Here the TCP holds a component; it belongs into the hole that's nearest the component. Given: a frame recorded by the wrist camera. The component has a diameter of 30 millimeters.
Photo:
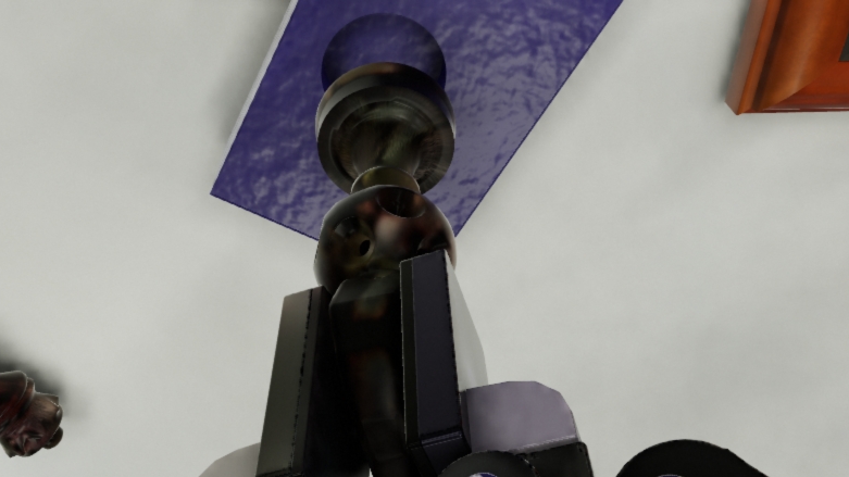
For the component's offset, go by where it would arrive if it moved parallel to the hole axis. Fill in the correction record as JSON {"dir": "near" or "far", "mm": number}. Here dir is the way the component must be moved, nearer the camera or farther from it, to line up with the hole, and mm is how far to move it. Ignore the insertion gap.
{"dir": "far", "mm": 2.0}
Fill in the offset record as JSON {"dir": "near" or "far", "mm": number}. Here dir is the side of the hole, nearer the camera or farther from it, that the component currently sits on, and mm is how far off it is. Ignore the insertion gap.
{"dir": "near", "mm": 2.0}
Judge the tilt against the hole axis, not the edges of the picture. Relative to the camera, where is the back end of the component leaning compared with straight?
Away from the camera
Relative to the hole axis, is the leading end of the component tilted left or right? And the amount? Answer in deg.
1° right
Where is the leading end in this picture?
(385, 124)
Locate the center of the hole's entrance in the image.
(383, 76)
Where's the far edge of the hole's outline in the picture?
(385, 134)
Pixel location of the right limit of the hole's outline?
(446, 75)
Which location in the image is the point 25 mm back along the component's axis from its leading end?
(386, 192)
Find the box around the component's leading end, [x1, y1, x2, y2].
[316, 59, 455, 182]
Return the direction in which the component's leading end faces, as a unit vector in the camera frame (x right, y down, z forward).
[-0.03, -0.70, 0.71]
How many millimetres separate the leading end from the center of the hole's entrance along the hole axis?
31.2 mm
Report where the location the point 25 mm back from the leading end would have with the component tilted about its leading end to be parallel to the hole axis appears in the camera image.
(387, 182)
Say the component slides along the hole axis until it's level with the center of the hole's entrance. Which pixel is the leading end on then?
(384, 68)
